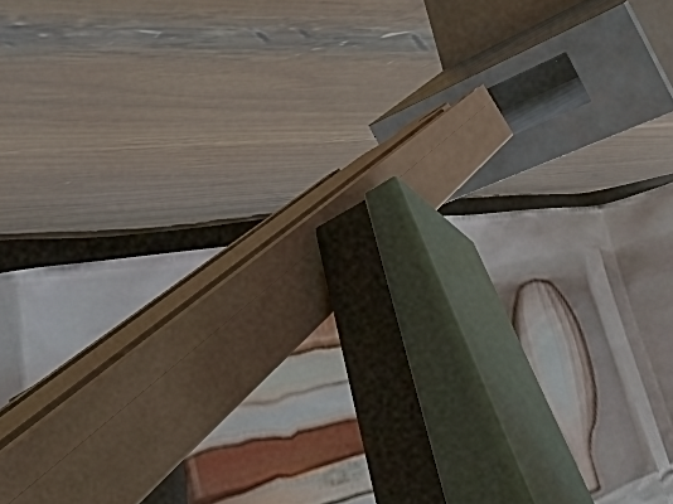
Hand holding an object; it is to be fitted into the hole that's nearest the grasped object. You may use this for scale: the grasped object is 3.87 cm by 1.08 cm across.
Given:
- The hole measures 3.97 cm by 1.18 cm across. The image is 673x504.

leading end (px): x=445, y=131
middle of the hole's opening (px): x=500, y=111
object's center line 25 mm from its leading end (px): x=399, y=169
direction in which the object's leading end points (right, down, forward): [0.41, -0.32, 0.86]
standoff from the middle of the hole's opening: 20.0 mm
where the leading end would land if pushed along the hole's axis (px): x=482, y=100
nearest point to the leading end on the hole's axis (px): x=465, y=144
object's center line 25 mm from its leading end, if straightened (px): x=391, y=177
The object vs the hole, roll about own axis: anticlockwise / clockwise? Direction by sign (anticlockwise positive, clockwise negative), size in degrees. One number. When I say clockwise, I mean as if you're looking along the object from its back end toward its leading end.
4
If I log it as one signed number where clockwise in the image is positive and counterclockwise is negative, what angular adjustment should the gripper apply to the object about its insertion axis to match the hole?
4°
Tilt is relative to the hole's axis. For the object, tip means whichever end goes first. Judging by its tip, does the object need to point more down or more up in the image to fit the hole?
up
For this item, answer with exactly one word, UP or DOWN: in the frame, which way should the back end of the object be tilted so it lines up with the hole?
DOWN
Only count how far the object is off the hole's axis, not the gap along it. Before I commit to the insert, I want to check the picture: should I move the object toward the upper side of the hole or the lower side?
Move it toward the lower side in the picture.
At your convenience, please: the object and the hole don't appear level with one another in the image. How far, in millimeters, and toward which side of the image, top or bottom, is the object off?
Toward the top, 1.9 mm
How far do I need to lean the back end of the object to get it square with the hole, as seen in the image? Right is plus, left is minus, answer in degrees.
-4°
